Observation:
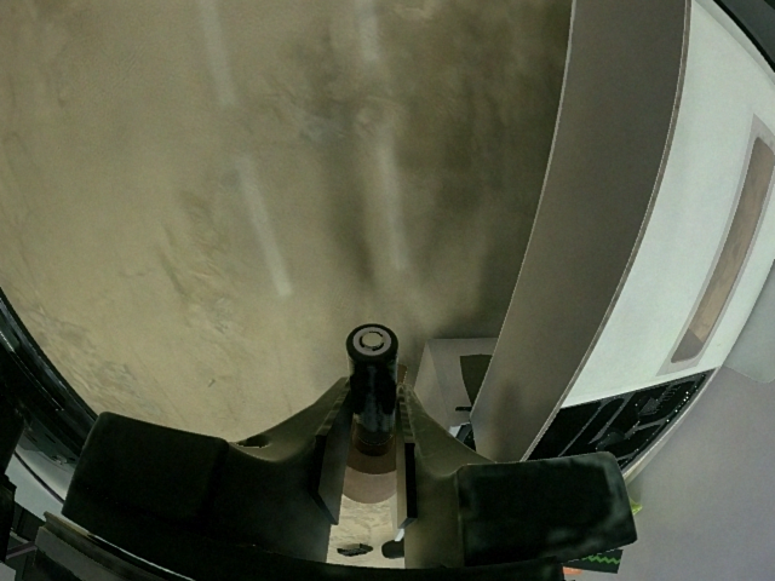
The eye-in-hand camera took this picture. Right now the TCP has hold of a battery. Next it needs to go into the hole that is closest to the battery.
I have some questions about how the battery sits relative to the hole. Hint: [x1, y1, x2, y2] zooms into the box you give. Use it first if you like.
[260, 270, 460, 470]
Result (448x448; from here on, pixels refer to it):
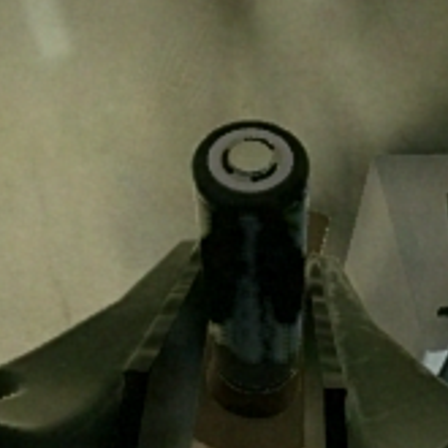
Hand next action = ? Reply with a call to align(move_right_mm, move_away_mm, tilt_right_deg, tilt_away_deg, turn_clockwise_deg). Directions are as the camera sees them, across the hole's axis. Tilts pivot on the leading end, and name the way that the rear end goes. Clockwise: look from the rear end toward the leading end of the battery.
align(0.2, 0.4, 5, 6, 0)
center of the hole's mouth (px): [254, 377]
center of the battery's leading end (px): [256, 358]
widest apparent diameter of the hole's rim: 95 px
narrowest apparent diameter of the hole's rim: 79 px
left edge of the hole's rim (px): [206, 369]
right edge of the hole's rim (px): [301, 385]
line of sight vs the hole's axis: 32.1 degrees
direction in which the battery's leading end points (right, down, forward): [-0.02, 0.78, 0.63]
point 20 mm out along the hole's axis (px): [262, 328]
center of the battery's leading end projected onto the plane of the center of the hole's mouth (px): [253, 378]
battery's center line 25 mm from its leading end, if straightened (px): [268, 289]
